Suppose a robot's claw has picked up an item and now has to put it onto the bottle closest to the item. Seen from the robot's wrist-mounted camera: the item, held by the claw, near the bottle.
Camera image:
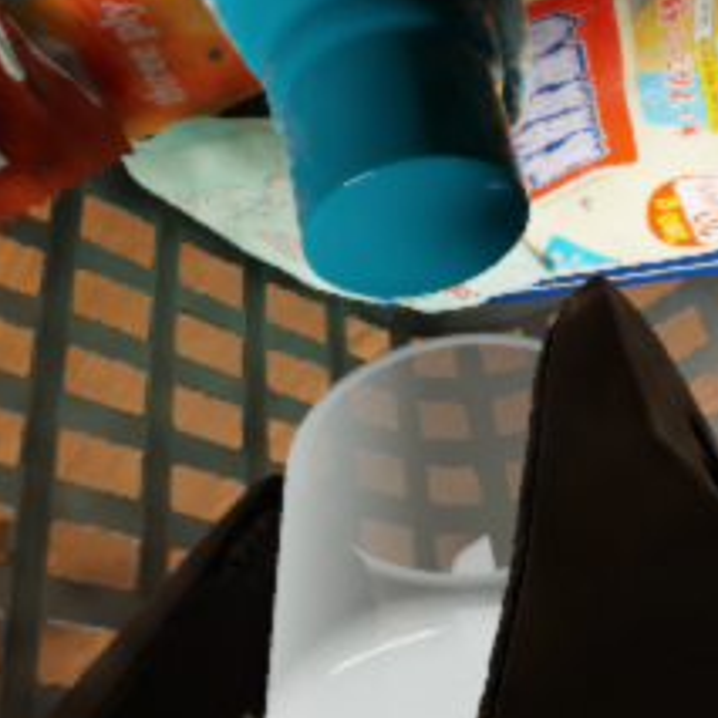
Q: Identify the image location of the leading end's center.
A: x=470, y=466
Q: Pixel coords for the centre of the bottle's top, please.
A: x=419, y=239
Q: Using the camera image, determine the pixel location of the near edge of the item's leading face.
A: x=447, y=331
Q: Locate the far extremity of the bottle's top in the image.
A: x=432, y=300
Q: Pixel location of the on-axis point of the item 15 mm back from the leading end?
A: x=484, y=612
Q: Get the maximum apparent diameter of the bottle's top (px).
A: 233 px
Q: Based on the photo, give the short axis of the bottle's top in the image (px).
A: 134 px
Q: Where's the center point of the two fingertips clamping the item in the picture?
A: x=441, y=431
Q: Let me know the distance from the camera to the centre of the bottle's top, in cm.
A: 13.6 cm
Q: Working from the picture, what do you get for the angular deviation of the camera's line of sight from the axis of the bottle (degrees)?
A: 55°
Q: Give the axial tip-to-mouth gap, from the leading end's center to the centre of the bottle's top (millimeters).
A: 29.7 mm
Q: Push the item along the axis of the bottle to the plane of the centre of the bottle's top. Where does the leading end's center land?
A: x=414, y=208
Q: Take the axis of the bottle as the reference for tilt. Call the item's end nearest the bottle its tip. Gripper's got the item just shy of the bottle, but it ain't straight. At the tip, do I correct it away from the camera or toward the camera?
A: Toward
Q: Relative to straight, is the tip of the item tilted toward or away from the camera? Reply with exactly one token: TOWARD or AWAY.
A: AWAY
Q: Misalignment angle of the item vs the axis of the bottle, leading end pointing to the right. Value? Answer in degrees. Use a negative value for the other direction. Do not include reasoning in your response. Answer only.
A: 5
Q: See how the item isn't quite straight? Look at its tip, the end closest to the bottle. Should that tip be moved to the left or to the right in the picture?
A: Left
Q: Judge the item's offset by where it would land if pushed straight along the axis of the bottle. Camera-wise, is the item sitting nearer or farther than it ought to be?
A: nearer
